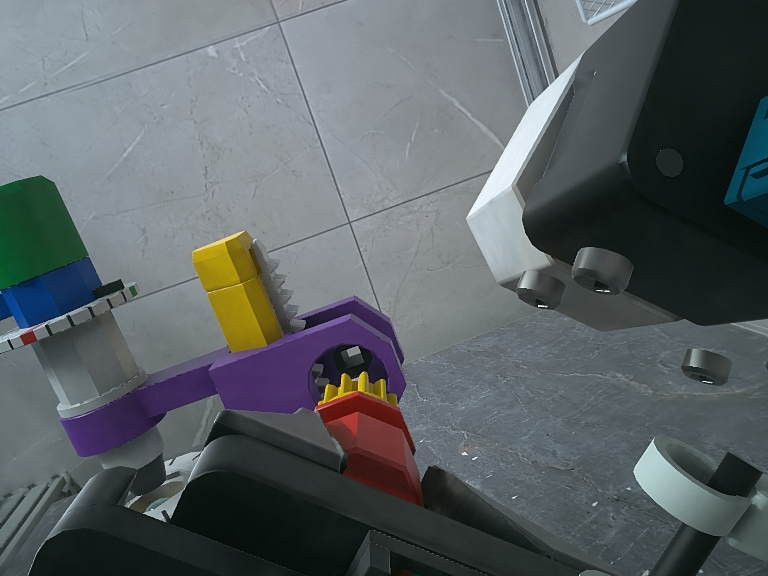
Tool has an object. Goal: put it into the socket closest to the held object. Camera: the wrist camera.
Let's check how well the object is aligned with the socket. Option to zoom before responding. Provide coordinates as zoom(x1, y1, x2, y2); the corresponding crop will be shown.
zoom(310, 320, 410, 420)
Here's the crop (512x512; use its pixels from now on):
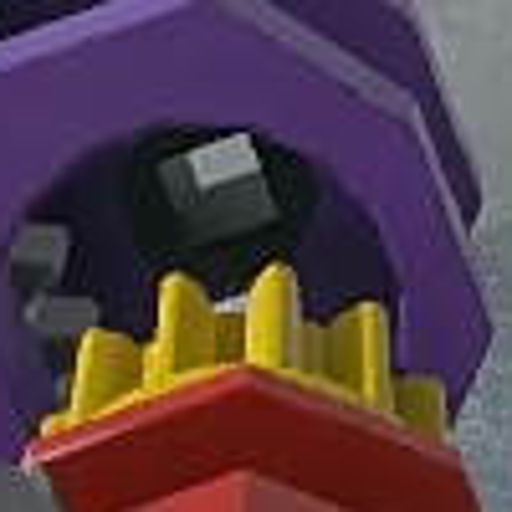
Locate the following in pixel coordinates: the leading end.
x=252, y=322
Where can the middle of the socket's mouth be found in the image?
x=217, y=192
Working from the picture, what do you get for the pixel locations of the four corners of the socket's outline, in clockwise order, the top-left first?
x=155, y=163, x=247, y=133, x=279, y=220, x=188, y=250
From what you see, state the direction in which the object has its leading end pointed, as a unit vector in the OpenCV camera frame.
[-0.02, -0.24, 0.97]
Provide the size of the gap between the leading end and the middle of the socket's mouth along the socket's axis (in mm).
22 mm
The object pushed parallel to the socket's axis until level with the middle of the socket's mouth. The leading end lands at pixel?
x=263, y=216
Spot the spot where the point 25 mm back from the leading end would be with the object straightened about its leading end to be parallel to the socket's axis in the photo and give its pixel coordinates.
x=238, y=464
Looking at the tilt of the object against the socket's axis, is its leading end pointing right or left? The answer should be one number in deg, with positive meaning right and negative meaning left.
-1
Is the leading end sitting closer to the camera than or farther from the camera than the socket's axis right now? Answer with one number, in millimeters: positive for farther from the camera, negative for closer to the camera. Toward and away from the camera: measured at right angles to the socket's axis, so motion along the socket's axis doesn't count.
2
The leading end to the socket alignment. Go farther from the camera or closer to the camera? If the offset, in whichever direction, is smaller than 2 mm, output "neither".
neither
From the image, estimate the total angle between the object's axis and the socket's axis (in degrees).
2°
